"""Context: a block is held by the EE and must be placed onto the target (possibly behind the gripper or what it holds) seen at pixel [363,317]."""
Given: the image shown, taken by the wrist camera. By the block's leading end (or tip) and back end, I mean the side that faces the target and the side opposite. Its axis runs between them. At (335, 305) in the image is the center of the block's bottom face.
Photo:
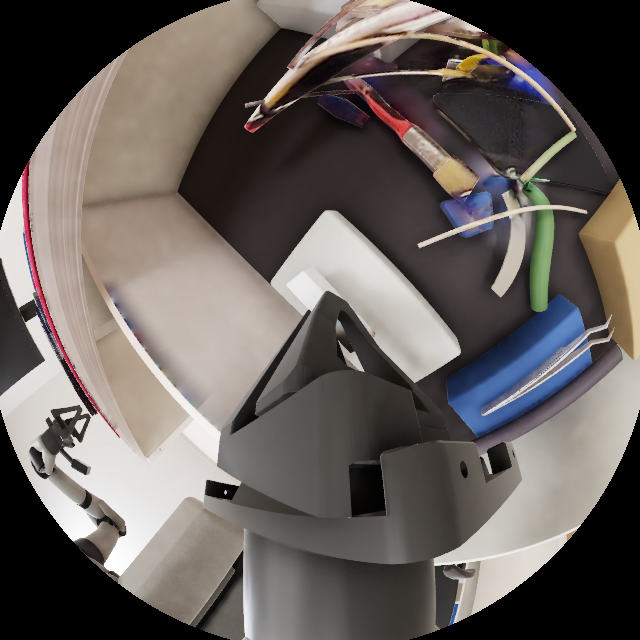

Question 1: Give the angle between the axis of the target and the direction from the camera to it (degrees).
27 degrees
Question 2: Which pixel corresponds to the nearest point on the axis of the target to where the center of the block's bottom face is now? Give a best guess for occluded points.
(357, 330)
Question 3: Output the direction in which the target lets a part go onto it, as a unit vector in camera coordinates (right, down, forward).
[0.36, -0.42, 0.83]
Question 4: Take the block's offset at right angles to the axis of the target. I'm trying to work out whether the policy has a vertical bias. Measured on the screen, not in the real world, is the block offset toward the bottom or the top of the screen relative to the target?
Top
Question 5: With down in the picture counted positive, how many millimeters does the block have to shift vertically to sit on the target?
14 mm
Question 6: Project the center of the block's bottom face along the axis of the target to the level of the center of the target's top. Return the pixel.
(344, 294)
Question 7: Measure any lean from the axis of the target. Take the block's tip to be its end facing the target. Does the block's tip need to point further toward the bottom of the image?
No
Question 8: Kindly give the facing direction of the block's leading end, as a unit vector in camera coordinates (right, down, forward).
[0.41, -0.36, 0.84]
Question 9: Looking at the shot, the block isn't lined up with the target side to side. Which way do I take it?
Right
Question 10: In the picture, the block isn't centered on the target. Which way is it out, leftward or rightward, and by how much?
Leftward, 14 mm
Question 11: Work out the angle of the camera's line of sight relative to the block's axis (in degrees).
28 degrees
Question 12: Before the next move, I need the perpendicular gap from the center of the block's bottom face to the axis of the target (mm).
20 mm
